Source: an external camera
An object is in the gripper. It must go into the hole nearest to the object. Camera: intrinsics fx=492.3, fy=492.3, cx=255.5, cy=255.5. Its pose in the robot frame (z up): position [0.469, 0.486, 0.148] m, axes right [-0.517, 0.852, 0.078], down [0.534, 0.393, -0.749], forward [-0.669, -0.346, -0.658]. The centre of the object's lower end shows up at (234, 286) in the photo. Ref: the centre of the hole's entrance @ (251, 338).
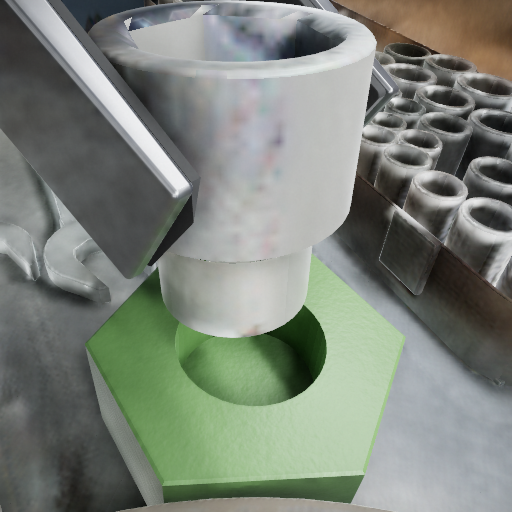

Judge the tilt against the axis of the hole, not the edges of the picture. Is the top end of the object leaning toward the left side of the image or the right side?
Left side

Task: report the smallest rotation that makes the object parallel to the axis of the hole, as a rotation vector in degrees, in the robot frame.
[-5, 1, 0]

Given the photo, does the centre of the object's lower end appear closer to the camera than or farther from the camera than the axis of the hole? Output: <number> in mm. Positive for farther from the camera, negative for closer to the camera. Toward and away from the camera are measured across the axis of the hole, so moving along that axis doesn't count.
+3.1

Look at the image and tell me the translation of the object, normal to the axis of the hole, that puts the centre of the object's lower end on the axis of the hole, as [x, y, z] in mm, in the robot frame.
[0.0, 6.7, 0.0]

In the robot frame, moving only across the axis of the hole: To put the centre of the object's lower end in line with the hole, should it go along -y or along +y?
+y

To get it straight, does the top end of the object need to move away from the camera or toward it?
Toward
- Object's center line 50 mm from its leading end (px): (233, 101)
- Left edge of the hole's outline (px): (176, 332)
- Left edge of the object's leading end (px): (163, 283)
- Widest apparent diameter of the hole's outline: 152 px
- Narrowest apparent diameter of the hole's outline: 119 px
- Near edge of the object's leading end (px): (228, 340)
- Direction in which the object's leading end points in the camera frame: [-0.02, 0.79, 0.61]
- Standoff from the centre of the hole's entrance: 17.1 mm
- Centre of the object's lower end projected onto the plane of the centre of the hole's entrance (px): (231, 328)
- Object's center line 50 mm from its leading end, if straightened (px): (247, 108)
